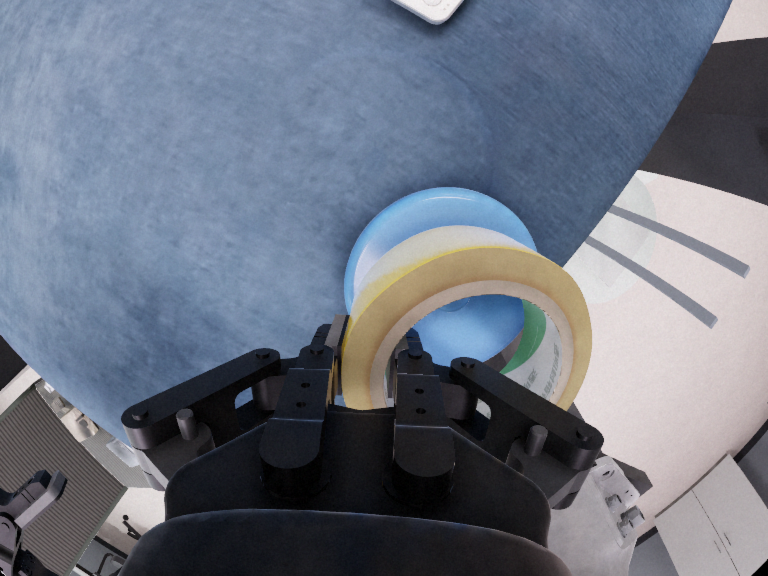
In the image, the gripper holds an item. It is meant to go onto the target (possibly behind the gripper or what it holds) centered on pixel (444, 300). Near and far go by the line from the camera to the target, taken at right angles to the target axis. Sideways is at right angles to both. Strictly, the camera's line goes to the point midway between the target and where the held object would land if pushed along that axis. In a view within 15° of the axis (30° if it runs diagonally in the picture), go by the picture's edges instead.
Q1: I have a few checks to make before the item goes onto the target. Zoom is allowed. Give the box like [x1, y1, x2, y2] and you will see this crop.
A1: [290, 120, 650, 480]
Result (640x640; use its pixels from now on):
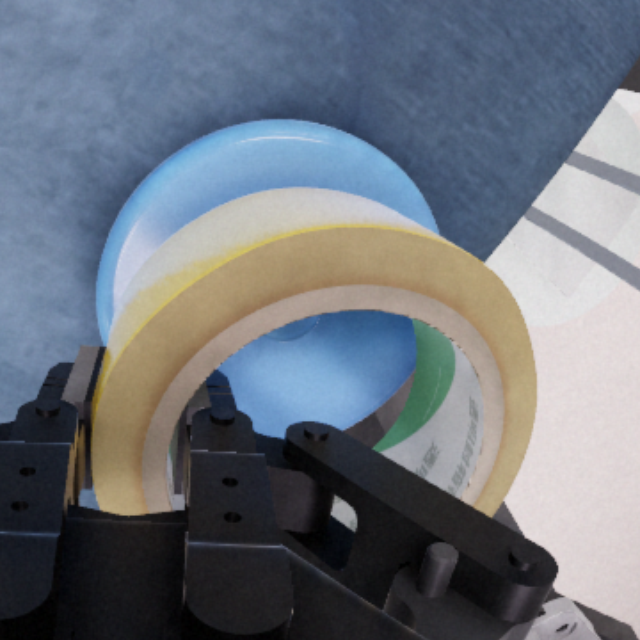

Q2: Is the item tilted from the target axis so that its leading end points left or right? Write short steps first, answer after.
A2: Leading end at (293, 371)
20 mm back along its center line: (308, 405)
If it were straight, that would be at (305, 409)
The difference has a component of 3.5 px right
At about 3.77 px/mm, that's 3.5 / 3.77 = 0.9 mm
Its back end leans asin(0.9 / 20) = 3° that way, so its leading end points left
=> left

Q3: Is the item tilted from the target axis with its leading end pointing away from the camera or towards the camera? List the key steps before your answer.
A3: If it were straight, the item would be seen about 33° from end-on
It's seen about 30° from end-on
Its back end leans 33 - 30 = 3° towards the camera, so its leading end points away from the camera
=> away

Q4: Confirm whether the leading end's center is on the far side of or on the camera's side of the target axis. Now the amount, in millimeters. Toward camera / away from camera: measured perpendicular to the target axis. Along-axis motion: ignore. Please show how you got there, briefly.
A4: Leading end at (293, 371), target at (274, 320)
Gap along the axis ≈ 6.3 mm
Pushed straight on, it lands at (289, 360)
Its miss has a component of 43.0 px away from the camera
Scale that way ≈ 2.93 px/mm
Offset = 43.0 / 2.93 = 14.7 mm
=> far side, 14.7 mm
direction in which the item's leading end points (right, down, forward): [-0.01, -0.34, 0.94]
